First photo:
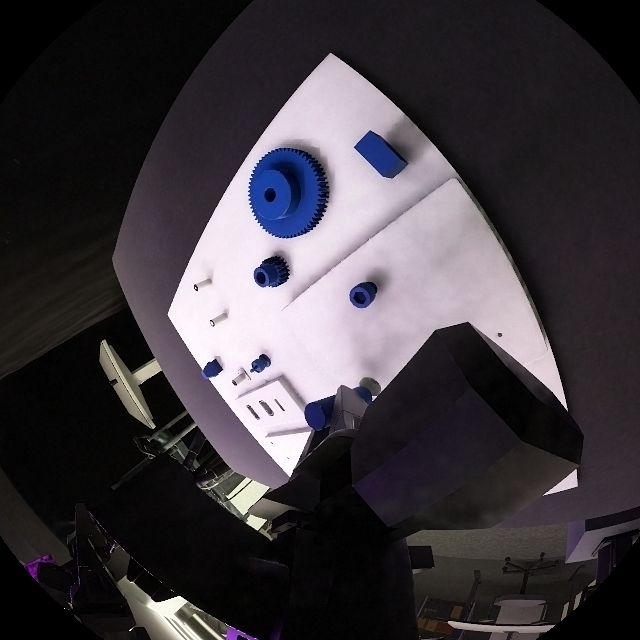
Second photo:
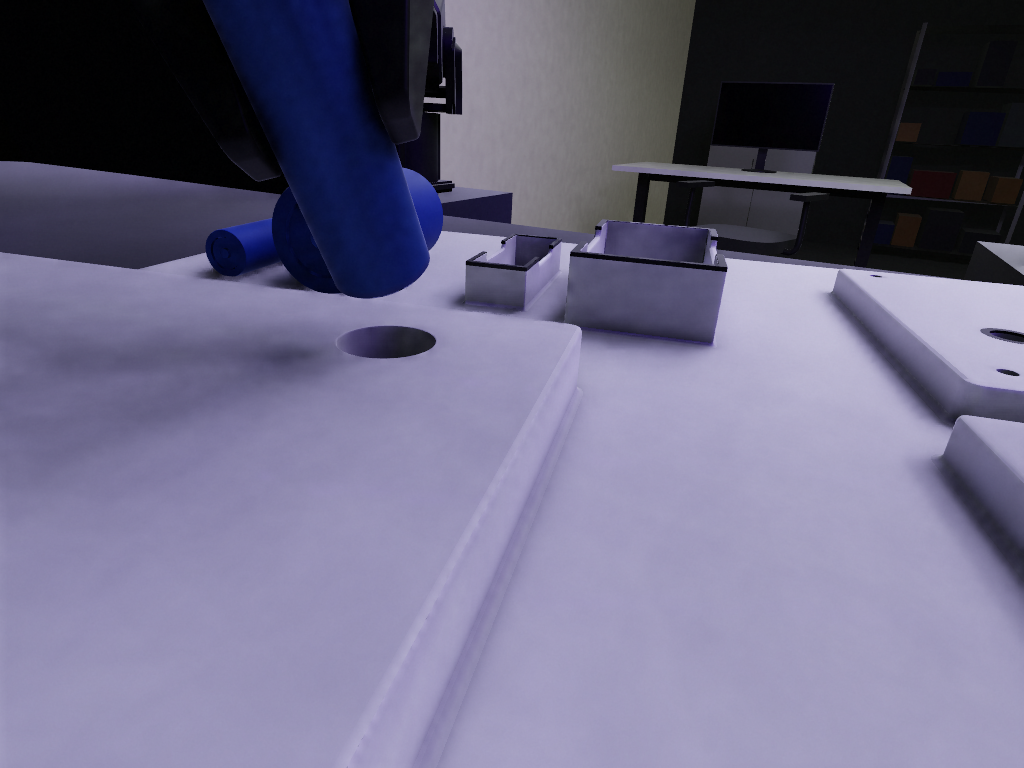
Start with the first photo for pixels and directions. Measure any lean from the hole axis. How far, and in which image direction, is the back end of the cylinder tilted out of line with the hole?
18° to the left

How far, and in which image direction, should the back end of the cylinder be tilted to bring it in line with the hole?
18° to the right

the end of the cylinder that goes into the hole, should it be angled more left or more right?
left

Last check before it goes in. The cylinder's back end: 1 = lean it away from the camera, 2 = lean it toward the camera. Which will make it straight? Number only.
1

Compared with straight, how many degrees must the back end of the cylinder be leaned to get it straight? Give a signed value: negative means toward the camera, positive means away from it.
+18°
